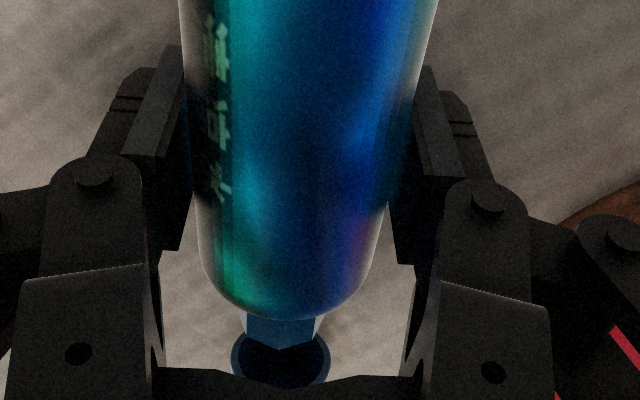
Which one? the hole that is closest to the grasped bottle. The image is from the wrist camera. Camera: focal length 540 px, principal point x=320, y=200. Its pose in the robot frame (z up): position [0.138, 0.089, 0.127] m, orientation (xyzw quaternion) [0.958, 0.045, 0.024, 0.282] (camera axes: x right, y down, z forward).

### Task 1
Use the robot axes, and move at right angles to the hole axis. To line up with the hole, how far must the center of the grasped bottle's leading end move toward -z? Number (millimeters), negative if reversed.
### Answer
+2.3

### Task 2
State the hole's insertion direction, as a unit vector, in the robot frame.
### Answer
[0.00, -1.00, 0.00]

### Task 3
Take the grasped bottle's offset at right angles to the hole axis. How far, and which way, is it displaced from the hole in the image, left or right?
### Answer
1.0 mm left

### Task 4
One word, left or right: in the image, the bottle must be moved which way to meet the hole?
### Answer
right

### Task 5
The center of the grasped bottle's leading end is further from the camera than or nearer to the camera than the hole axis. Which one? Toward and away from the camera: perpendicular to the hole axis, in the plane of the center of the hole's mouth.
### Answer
Nearer

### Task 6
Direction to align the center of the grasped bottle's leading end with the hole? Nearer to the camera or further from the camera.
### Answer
Further

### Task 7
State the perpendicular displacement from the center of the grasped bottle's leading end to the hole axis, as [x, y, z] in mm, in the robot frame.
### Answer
[1.0, 0.0, -2.3]

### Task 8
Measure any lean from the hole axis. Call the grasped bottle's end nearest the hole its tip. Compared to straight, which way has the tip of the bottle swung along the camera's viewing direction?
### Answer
Away from the camera

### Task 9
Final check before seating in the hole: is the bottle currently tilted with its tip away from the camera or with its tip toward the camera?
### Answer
It is tilted with its tip 10.5° away from the camera.

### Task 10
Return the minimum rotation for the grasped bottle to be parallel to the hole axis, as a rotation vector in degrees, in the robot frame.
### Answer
[-11, 0, 0]

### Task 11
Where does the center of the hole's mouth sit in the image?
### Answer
x=281, y=355

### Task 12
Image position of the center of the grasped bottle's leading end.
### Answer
x=281, y=310

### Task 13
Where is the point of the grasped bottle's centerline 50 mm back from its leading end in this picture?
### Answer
x=293, y=166

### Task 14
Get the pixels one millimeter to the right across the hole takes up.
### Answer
3.5

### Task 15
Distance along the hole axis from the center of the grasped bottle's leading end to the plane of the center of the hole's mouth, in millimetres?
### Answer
20.0 mm

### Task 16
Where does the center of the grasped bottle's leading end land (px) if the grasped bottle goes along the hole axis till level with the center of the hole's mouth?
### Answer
x=277, y=362
